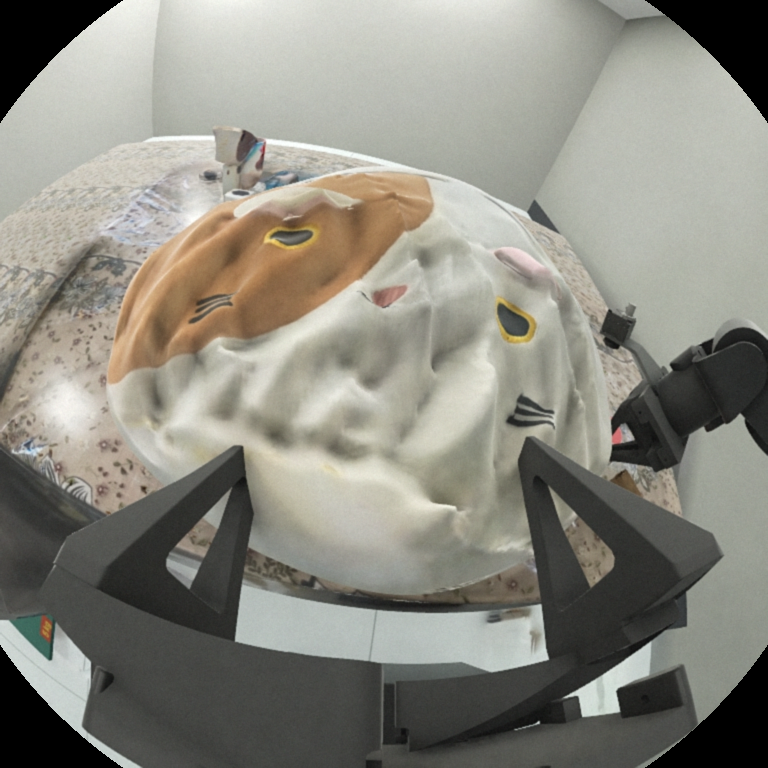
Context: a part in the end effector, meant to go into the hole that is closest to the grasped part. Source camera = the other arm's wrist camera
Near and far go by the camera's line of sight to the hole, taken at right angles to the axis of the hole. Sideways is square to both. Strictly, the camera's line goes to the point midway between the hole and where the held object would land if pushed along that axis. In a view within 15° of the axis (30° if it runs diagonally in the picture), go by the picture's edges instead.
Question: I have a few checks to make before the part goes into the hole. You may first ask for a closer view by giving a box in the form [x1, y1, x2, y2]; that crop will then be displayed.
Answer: [560, 420, 660, 520]
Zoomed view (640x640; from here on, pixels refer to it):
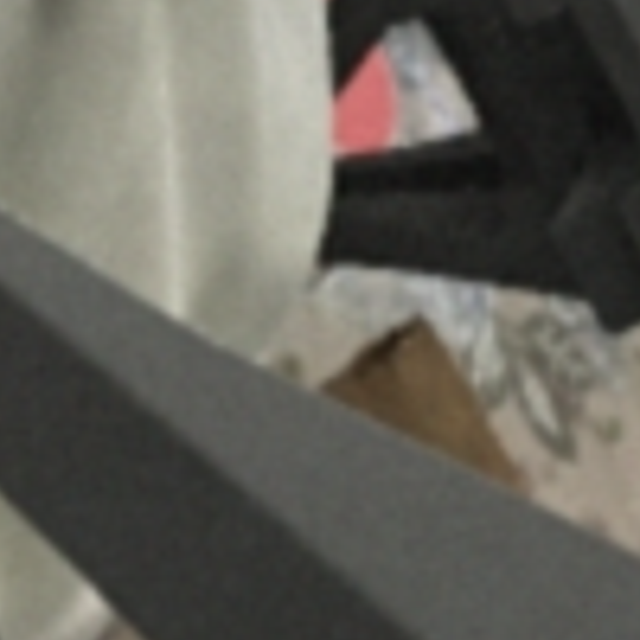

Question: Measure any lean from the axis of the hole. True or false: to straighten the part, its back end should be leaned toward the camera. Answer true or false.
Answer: true

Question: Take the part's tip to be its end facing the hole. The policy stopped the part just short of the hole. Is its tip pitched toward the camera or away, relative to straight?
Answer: Its tip is pitched toward the camera.

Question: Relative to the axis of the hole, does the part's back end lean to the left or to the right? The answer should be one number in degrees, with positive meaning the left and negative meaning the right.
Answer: 22
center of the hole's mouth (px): (381, 349)
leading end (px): (329, 269)
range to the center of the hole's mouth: 36.8 cm
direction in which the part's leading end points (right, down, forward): [0.55, 0.45, -0.71]
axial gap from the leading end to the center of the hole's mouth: 16.8 mm
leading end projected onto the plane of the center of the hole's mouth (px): (379, 351)
